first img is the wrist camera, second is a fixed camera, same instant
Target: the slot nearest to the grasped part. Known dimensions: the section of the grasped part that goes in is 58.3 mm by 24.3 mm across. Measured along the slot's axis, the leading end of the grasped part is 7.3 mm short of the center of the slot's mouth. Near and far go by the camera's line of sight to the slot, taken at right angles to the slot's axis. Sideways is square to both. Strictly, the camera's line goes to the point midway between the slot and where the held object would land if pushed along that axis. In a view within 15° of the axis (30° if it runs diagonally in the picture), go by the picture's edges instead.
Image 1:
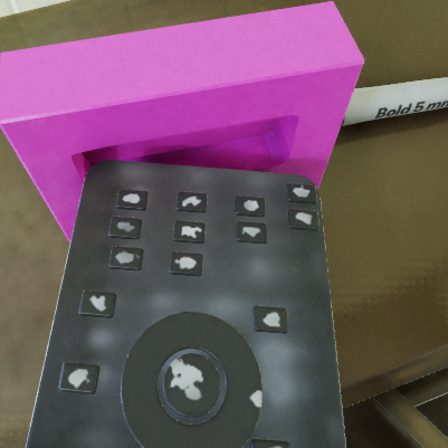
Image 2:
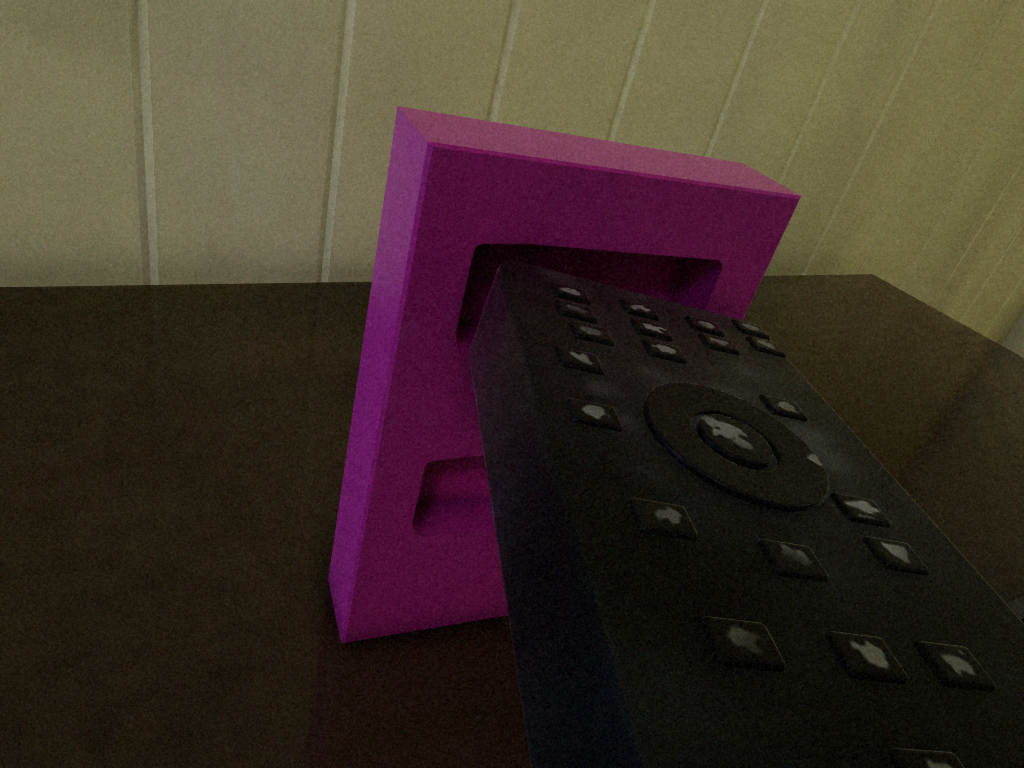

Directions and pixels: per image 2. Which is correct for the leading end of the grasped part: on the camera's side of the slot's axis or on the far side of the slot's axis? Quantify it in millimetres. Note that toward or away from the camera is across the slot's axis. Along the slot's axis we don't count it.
Far side, 3.4 mm
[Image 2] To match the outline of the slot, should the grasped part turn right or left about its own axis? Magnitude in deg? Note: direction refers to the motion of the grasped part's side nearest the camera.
Left, 5 deg
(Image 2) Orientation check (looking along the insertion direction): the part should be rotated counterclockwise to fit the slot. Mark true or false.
True
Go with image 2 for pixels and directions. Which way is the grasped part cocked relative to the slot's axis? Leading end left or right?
Right
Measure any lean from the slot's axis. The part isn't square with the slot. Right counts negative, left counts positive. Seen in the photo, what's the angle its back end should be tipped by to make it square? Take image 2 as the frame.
-8°
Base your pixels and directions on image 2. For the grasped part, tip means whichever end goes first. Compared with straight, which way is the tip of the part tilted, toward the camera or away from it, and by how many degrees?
Away from the camera, 12°
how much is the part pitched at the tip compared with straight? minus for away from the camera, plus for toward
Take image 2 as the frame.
-12°
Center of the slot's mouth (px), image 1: [188, 159]
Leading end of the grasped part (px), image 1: [201, 186]
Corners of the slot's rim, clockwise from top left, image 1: [69, 153], [300, 113], [288, 164], [89, 200]
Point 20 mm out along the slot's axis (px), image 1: [203, 226]
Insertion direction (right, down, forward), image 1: [-0.18, -0.79, 0.58]
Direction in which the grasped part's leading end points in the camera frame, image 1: [0.06, -0.80, 0.59]
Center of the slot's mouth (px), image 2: [593, 305]
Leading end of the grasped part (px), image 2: [613, 336]
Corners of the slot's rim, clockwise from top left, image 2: [476, 239], [725, 260], [684, 356], [450, 354]
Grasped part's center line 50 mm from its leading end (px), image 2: [698, 503]
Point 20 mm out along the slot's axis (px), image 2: [640, 357]
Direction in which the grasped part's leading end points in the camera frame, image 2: [-0.13, -0.54, 0.83]
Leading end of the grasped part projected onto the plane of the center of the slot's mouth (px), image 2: [597, 318]
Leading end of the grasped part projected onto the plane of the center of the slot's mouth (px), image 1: [195, 163]
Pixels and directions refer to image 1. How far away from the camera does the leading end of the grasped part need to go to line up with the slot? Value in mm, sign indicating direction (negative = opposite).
-3.2
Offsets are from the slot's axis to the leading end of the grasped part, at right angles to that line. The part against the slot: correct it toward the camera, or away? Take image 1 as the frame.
toward the camera
